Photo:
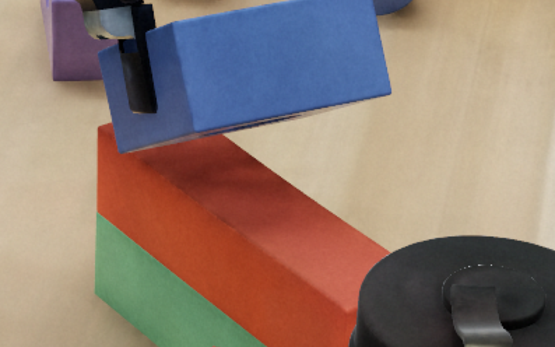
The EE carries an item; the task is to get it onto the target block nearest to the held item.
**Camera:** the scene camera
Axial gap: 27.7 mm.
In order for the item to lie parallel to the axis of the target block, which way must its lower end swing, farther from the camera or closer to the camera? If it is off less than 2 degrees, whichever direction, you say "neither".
farther

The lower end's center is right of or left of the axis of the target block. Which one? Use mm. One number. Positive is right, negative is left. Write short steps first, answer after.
Lower end at [252, 125], target block at [257, 199]
Gap along the axis ≈ 27.7 mm
Pushed straight on, it lands at [249, 193]
Its miss has a component of 8.2 px left
Scale that way ≈ 2.81 px/mm
Offset = 8.2 / 2.81 = 2.9 mm
=> -2.9

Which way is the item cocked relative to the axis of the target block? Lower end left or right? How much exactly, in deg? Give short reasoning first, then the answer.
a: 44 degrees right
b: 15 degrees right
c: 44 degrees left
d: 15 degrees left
Lower end at [252, 125]
30 mm back along its center line: [235, 41]
If it were straight, that would be at [257, 49]
The difference has a component of 22.1 px left
At about 2.87 px/mm, that's 22.1 / 2.87 = 7.7 mm
Its rear end leans asin(7.7 / 30) = 15° that way, so its lower end points right
=> b

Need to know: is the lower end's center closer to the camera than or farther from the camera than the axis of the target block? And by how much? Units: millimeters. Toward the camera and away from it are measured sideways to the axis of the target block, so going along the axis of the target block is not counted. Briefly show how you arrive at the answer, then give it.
Lower end at [252, 125], target block at [257, 199]
Gap along the axis ≈ 27.7 mm
Pushed straight on, it lands at [249, 193]
Its miss has a component of 6.5 px farther from the camera
Scale that way ≈ 1.44 px/mm
Offset = 6.5 / 1.44 = 4.5 mm
=> farther, 4.5 mm

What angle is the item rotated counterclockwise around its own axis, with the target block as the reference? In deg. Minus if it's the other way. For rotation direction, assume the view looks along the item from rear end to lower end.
-11

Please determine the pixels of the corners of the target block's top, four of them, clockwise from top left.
[94, 125], [178, 99], [433, 280], [346, 313]

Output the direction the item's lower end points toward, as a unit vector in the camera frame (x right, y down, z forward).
[0.20, 0.98, 0.04]

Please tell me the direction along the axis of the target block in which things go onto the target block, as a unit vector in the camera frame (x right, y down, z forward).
[-0.04, 0.84, 0.55]

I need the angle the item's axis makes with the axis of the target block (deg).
34 degrees
